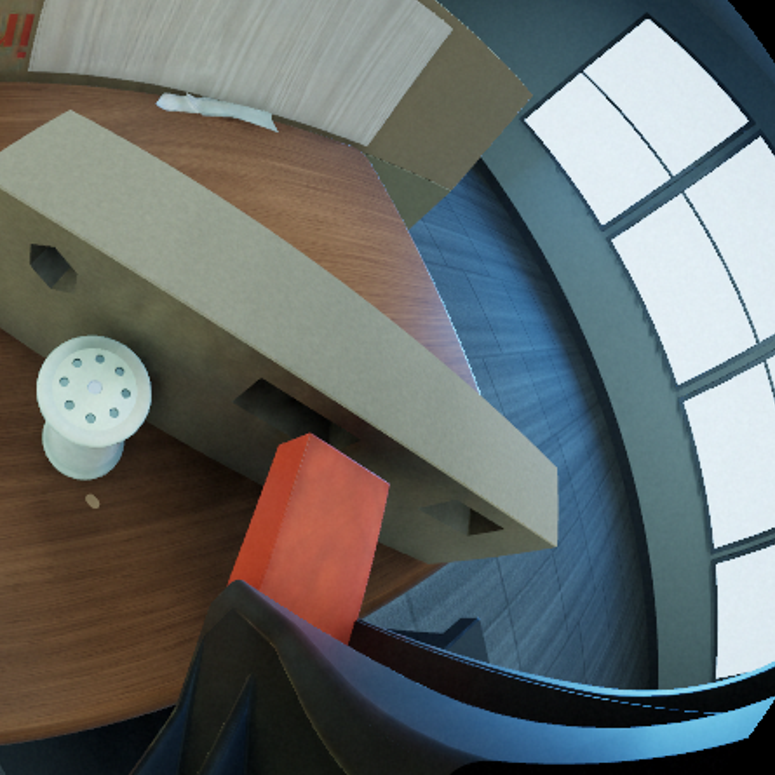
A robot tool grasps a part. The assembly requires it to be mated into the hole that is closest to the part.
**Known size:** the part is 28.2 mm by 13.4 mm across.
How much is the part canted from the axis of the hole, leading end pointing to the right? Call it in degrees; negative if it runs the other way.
0

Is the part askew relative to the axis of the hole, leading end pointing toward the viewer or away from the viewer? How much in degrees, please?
0 degrees

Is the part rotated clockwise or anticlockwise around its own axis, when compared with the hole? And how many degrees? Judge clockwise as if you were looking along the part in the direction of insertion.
clockwise, 4 degrees

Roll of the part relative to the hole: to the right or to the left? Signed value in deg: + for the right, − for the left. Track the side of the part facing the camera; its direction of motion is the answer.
4

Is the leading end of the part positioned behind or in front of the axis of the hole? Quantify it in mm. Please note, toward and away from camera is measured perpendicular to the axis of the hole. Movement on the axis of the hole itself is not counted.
in front, 1.4 mm

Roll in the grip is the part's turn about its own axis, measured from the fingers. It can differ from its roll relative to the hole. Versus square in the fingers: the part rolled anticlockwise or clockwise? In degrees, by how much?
clockwise, 7 degrees

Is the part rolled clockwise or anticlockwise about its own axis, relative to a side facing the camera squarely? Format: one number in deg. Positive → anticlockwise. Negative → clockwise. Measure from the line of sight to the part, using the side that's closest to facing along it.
-36

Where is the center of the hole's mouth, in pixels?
[295, 421]

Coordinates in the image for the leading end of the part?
[335, 464]

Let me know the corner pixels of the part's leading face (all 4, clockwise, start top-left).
[278, 444], [310, 431], [390, 483], [355, 491]

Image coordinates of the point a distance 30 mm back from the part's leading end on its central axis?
[302, 577]

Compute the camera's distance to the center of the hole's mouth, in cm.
11.0 cm

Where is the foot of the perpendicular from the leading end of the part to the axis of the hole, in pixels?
[285, 451]

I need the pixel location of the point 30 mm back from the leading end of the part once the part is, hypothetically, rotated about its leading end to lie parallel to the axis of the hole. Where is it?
[302, 577]

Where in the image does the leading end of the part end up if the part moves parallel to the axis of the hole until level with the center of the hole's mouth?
[344, 432]

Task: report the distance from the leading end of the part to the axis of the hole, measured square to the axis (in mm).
13.5 mm
